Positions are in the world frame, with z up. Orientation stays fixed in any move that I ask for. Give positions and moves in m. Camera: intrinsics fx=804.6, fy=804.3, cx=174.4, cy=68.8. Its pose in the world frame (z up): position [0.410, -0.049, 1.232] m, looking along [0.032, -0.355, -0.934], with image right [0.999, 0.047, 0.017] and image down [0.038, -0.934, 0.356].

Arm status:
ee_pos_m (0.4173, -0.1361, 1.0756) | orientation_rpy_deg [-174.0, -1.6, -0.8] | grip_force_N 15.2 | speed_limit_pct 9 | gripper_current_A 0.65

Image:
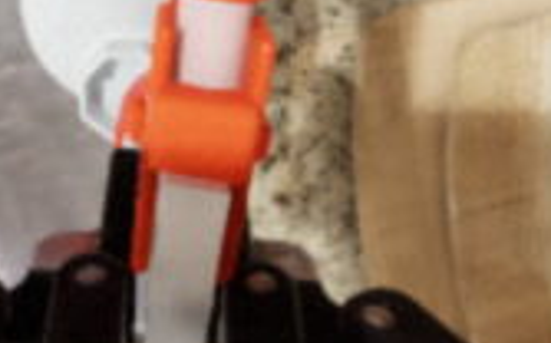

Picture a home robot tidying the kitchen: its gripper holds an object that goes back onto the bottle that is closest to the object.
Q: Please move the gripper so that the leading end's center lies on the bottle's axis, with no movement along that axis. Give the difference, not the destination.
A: (-0.0144, 0.0026, 0.0000)

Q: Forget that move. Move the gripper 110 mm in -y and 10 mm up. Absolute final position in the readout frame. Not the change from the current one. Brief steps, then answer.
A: Now at (0.4173, -0.1361, 1.0756)
Move by (0.0000, -0.1100, 0.0100)
x: 0.4173 + 0.0000 = 0.4173
y: -0.1361 - 0.1100 = -0.2461
z: 1.0756 + 0.0100 = 1.0856
Answer: (0.4173, -0.2461, 1.0856)
